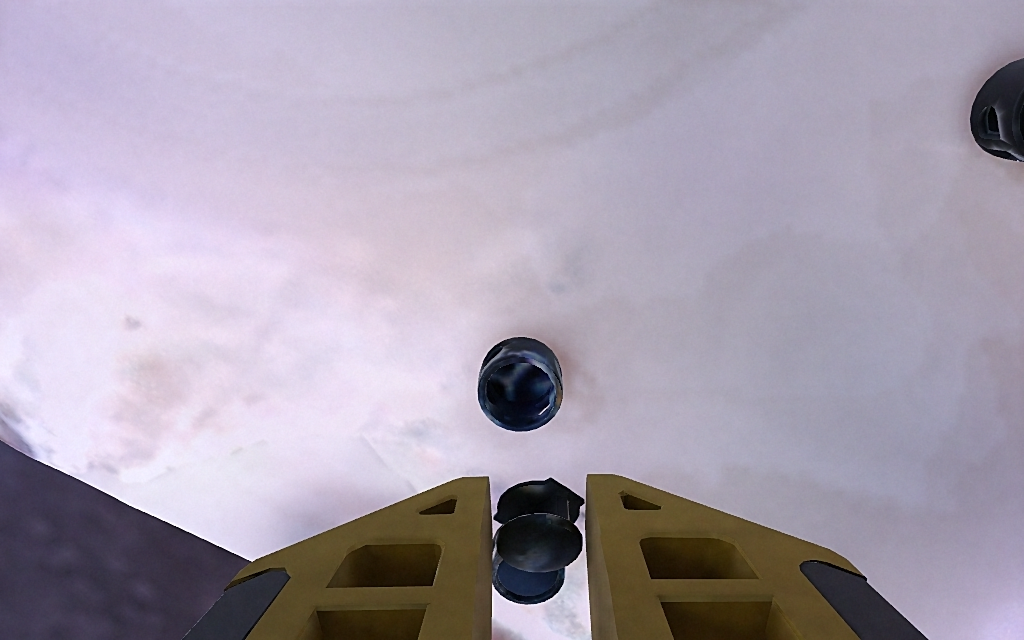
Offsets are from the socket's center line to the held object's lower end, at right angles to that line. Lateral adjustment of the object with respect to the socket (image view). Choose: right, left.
Left

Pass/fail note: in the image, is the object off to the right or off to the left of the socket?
Off to the right

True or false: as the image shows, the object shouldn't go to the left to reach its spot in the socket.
False

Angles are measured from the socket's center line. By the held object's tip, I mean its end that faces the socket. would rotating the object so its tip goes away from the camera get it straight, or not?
yes

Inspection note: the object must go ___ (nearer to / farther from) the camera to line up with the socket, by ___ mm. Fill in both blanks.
Nearer to, 8.2 mm

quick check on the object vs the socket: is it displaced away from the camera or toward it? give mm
away from the camera, 8.2 mm
